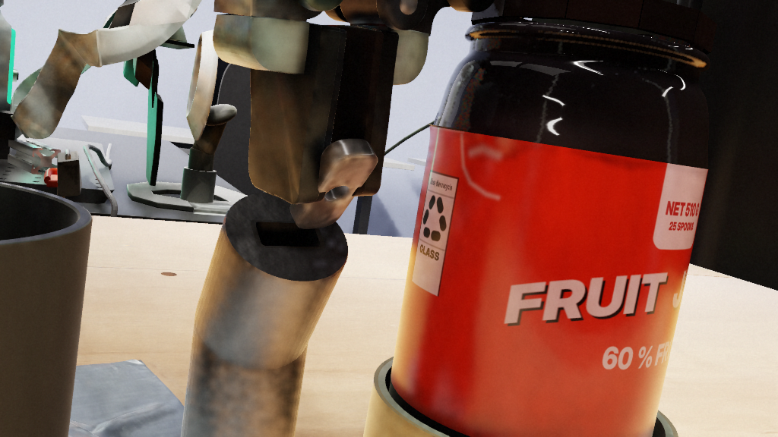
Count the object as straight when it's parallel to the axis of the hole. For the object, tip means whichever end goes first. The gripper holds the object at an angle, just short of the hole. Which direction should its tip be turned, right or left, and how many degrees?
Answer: Right, 8 degrees

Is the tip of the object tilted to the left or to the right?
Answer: The tip is tilted to the left.

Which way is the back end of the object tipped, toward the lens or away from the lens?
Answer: Toward the lens

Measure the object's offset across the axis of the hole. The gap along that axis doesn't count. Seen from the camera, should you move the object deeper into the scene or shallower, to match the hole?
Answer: Shallower

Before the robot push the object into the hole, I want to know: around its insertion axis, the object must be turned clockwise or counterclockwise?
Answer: Clockwise

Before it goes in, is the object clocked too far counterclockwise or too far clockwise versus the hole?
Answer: counterclockwise

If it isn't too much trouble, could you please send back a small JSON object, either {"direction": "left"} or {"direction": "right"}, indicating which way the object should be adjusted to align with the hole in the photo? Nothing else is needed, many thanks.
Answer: {"direction": "left"}
